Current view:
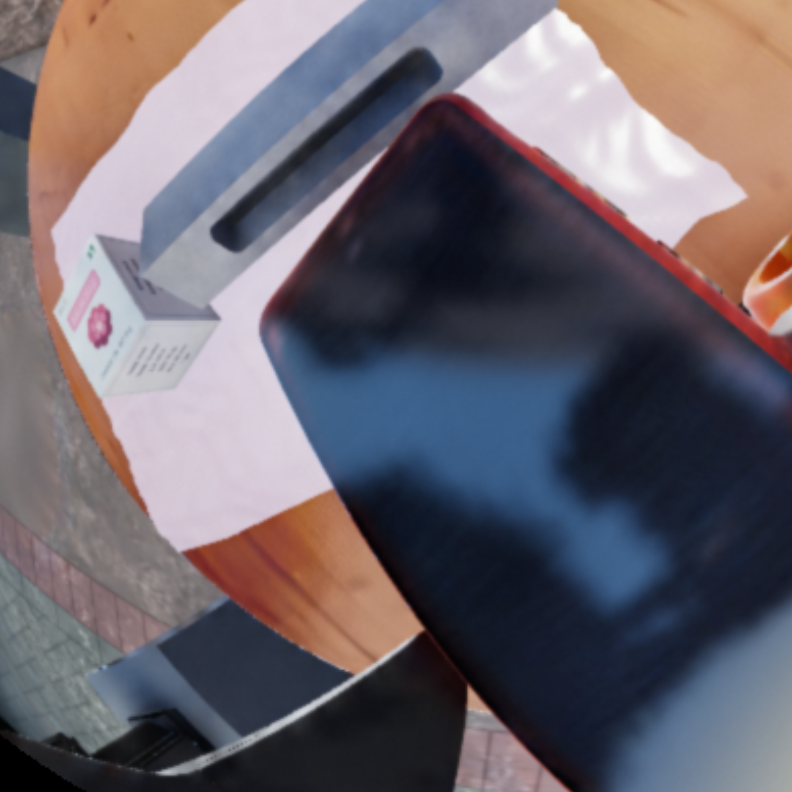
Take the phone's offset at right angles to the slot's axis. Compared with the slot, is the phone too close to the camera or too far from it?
Too far
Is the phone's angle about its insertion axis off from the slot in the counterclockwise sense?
Yes.
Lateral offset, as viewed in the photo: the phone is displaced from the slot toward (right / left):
Right
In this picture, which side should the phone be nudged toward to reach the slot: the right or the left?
It should be nudged toward the left.
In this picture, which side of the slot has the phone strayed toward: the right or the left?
It has strayed toward the right.
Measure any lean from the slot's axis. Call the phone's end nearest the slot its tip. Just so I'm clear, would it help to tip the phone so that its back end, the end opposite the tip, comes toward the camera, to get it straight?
Yes
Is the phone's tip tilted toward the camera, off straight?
Yes.
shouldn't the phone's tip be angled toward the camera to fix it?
no
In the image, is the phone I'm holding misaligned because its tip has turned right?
No
